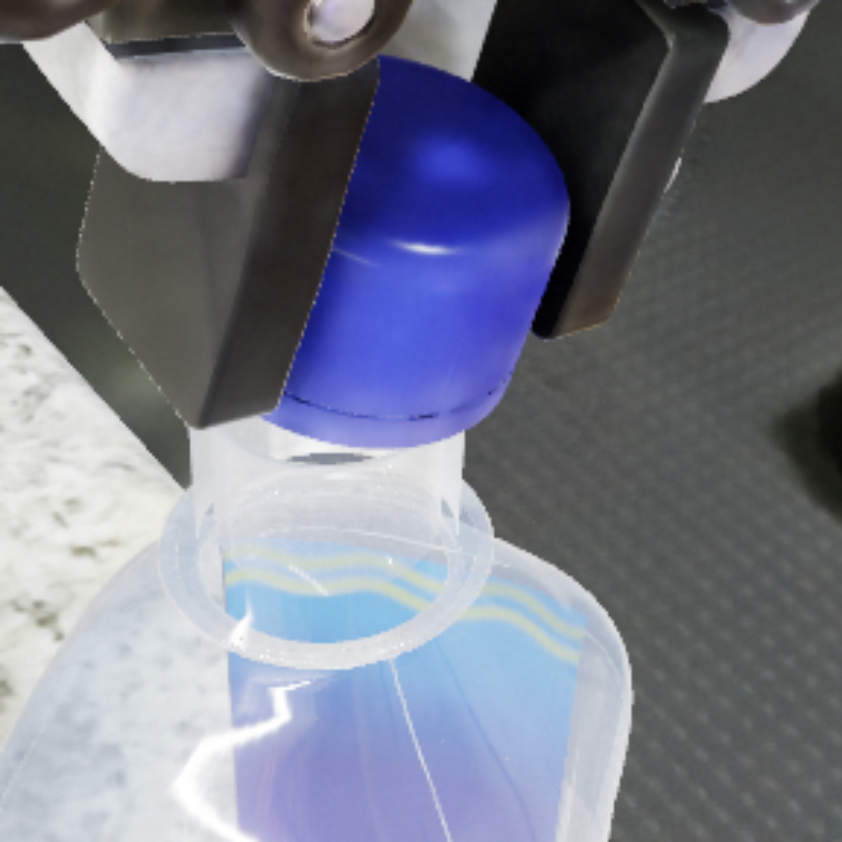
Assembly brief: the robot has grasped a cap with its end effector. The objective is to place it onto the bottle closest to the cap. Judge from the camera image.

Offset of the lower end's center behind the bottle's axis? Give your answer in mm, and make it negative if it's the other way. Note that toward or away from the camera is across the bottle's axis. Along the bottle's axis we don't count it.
+1
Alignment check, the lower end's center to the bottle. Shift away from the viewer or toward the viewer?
Toward
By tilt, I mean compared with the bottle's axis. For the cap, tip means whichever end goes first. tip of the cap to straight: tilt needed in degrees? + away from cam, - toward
-4°
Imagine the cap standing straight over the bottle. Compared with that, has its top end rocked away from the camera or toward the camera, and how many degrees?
Toward the camera, 4 degrees.
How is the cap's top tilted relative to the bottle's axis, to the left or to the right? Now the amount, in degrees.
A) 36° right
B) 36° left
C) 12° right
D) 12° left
C
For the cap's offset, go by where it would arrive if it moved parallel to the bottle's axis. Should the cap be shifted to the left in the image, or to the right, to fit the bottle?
It should be shifted to the left.
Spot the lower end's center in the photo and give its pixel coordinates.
(349, 328)
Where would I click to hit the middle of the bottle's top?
(329, 385)
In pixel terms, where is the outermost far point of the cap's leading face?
(352, 223)
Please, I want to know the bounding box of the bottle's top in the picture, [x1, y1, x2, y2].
[187, 303, 466, 478]
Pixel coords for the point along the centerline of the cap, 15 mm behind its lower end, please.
(389, 207)
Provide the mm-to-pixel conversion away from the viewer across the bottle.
6.9
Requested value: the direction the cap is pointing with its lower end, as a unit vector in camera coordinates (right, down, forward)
[-0.40, 0.70, 0.59]
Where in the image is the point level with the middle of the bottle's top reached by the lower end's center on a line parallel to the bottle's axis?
(349, 379)
